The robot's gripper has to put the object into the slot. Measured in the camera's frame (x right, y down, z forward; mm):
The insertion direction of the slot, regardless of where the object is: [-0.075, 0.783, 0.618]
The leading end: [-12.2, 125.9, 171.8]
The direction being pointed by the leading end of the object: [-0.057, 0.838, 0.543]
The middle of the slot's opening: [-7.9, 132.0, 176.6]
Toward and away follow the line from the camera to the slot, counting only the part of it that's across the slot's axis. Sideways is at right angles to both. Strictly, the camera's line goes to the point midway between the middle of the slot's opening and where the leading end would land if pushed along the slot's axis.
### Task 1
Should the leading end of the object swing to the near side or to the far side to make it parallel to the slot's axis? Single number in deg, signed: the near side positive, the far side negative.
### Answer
-5

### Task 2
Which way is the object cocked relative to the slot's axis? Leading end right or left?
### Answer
right

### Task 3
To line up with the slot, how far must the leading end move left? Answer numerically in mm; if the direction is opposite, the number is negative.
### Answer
-5
